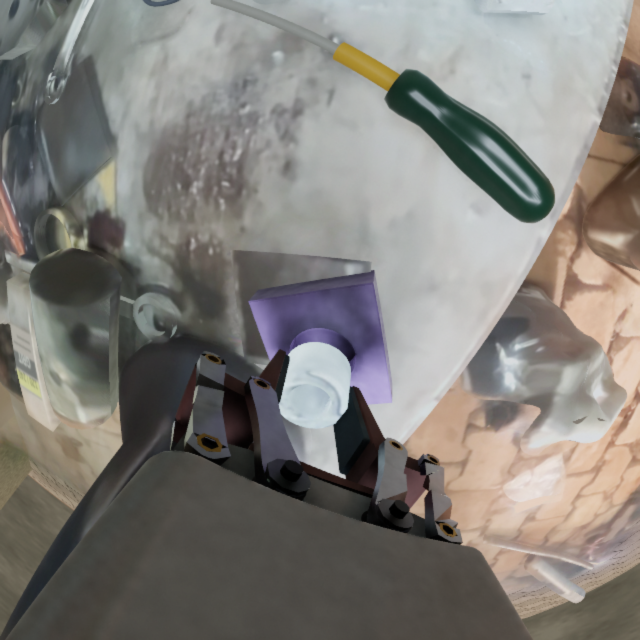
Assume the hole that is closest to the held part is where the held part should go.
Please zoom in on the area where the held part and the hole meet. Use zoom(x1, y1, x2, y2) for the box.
zoom(240, 280, 390, 430)
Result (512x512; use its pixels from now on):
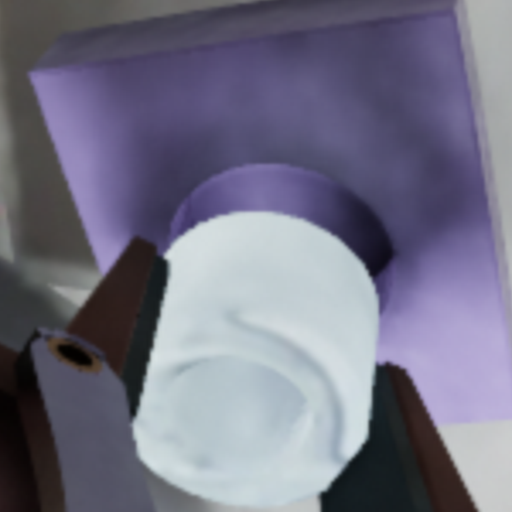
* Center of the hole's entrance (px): (280, 263)
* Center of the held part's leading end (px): (265, 309)
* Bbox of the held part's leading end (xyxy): [153, 212, 378, 396]
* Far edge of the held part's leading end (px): (239, 391)
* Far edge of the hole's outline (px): (254, 346)
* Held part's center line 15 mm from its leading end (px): (251, 365)
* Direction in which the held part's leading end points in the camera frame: [0.14, -0.45, 0.88]
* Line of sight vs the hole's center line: 37°
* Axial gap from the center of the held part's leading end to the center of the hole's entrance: 13 mm
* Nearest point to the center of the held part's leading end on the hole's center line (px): (267, 307)
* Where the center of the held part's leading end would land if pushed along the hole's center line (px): (278, 266)

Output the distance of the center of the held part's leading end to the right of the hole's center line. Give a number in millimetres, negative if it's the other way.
0

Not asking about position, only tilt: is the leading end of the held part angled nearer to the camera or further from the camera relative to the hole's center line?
Further

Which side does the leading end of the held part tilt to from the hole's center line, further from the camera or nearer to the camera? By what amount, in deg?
3° further

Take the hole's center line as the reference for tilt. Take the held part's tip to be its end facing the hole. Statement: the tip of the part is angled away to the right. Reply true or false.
false

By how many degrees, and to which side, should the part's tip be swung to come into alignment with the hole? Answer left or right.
2 degrees, right
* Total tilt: 3°
